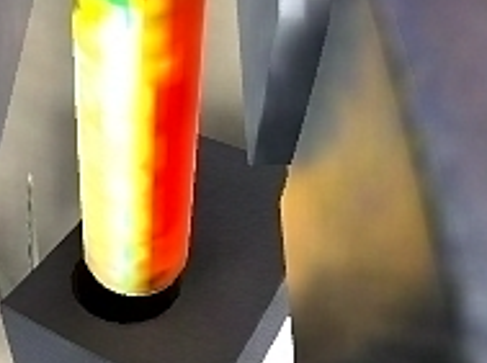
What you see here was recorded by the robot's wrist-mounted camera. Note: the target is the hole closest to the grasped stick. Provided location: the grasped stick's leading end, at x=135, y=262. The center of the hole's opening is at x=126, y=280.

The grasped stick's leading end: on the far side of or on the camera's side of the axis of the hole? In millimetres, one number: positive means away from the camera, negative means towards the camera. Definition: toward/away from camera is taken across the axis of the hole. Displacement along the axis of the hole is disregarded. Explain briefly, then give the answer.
Leading end at x=135, y=262, hole at x=126, y=280
Gap along the axis ≈ 2.9 mm
Pushed straight in, it lands at x=135, y=271
Its miss has a component of 9.3 px away from the camera
Scale that way ≈ 4.39 px/mm
Offset = 9.3 / 4.39 = 2.1 mm
So: 2.1

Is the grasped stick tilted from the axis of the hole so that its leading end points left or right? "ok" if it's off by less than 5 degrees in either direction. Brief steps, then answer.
Leading end at x=135, y=262
30 mm back along its center line: x=136, y=141
If it were straight, that would be at x=134, y=144
The difference has a component of 2.4 px right
At about 6.95 px/mm, that's 2.4 / 6.95 = 0.3 mm
Its rear end leans asin(0.3 / 30) = 1° that way, so its leading end points left
So: ok
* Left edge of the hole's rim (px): x=70, y=279
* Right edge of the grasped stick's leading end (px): x=183, y=261
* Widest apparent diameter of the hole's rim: 110 px
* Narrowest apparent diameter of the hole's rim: 82 px
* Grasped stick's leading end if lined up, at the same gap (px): x=125, y=271
